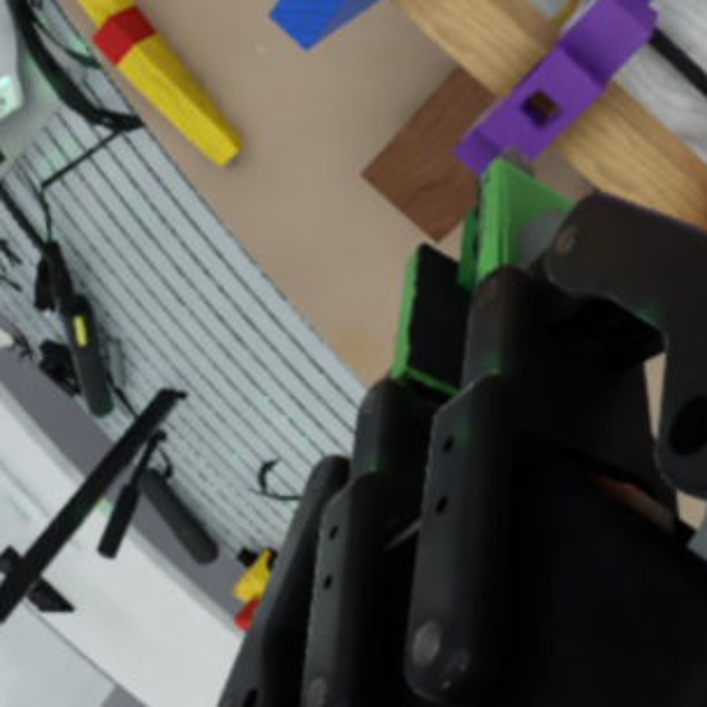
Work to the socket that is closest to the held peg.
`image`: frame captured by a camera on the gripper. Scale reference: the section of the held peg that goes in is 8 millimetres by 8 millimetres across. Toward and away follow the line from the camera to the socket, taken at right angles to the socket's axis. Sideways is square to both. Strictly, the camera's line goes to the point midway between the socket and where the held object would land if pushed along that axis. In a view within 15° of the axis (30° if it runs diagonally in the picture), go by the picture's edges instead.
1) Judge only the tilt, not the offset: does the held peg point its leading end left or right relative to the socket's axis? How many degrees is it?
Can't tell exactly from this view: probably between 27 degrees left and 8 degrees right. A closer look or another angle would help.
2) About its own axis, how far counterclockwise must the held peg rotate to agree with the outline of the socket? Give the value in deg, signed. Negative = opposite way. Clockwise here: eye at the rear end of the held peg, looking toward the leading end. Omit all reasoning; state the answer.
+12
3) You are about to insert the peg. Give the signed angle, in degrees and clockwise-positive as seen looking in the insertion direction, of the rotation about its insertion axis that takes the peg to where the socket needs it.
-12°
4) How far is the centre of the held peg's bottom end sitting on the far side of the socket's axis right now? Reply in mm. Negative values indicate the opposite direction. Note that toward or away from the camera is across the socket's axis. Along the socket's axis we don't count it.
-0.2
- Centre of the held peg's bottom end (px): x=512, y=156
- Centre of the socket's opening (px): x=539, y=110
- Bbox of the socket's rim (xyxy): [516, 88, 562, 131]
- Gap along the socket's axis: 30.0 mm
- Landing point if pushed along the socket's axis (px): x=539, y=109
